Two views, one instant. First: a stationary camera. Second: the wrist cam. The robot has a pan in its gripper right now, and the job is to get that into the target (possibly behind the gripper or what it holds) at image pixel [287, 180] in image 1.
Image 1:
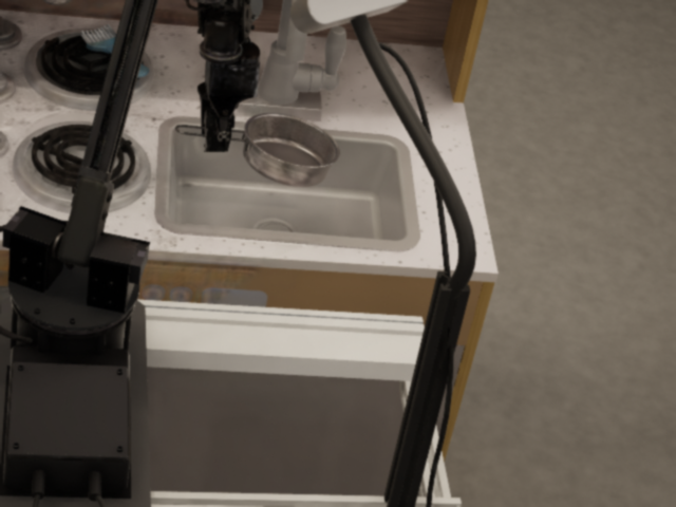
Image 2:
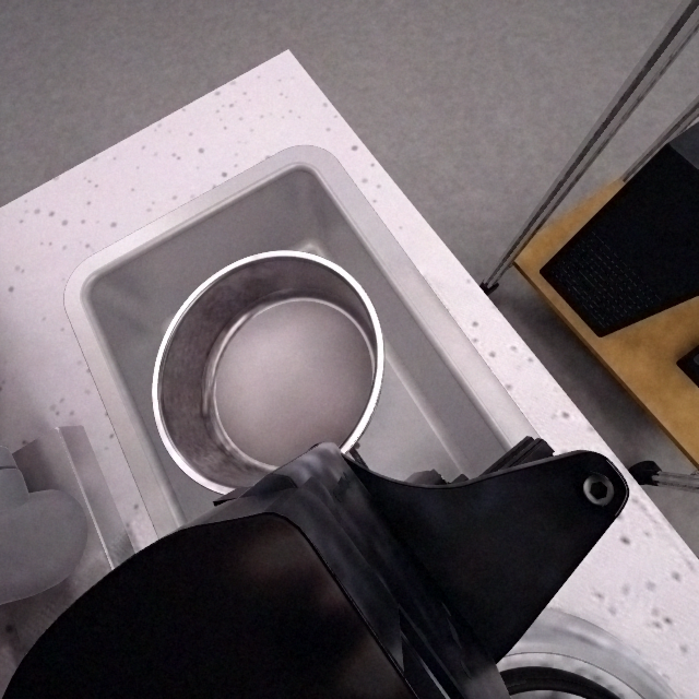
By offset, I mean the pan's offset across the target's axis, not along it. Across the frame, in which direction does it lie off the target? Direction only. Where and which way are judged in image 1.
left

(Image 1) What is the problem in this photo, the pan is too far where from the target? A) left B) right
A

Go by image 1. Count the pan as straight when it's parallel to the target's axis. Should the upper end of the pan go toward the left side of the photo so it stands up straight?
Yes

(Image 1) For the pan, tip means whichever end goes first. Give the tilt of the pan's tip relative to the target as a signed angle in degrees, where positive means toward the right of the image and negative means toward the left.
-8°

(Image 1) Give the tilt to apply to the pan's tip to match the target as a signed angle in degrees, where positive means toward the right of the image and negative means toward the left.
+8°

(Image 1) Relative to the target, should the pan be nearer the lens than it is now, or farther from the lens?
Farther

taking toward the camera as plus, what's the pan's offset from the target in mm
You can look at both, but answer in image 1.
+7.1 mm

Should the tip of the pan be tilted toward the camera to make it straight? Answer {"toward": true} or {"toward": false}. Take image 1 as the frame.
{"toward": false}

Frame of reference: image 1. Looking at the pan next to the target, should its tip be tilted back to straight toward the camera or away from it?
Its tip should be tilted back away from the camera.
